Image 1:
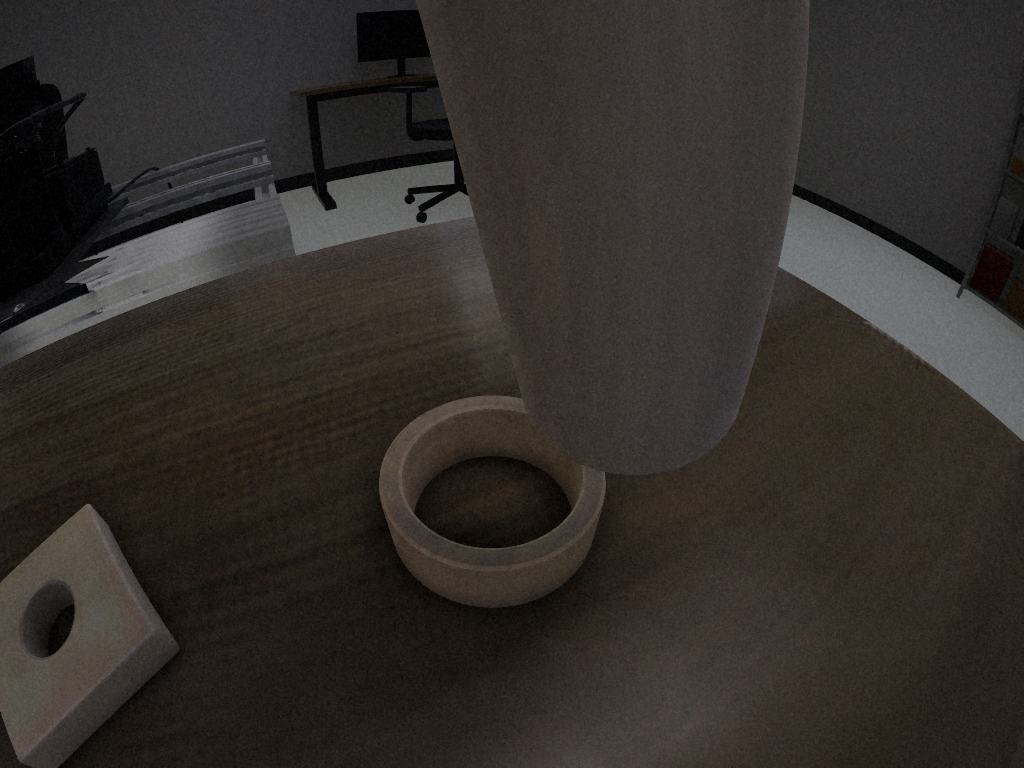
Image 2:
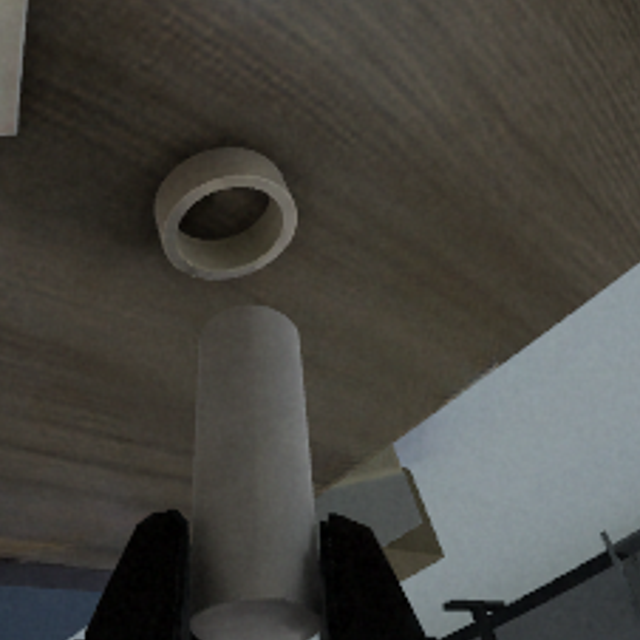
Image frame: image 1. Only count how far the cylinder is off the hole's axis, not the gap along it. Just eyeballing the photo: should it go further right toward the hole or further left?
It should go further left.
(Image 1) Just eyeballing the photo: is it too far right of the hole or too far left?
It's too far right.
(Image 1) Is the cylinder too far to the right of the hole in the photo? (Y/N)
Y
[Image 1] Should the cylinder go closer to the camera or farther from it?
Farther
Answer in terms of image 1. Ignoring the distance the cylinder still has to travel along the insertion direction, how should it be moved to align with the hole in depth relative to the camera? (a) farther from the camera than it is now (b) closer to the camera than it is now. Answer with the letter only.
a
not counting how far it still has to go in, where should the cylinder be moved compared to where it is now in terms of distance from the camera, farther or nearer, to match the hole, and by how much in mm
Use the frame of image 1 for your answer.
farther, 4.6 mm
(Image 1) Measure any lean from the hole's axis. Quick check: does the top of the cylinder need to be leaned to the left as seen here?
No.
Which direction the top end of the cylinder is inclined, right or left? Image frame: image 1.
It is inclined to the left.
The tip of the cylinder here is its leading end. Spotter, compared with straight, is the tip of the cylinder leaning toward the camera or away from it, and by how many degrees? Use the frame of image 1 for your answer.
Away from the camera, 12°
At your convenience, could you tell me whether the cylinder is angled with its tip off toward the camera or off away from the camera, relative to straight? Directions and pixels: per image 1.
Away
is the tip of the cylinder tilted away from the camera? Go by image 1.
yes
